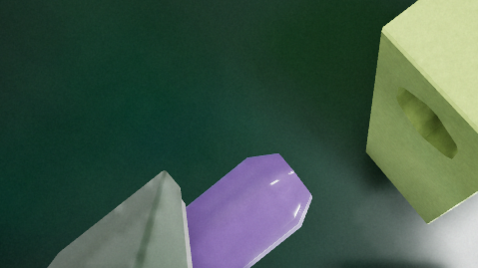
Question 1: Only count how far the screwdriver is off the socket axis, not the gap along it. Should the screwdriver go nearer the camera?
No
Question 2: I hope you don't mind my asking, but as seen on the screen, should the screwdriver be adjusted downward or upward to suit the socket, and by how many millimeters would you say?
Downward, 7 mm
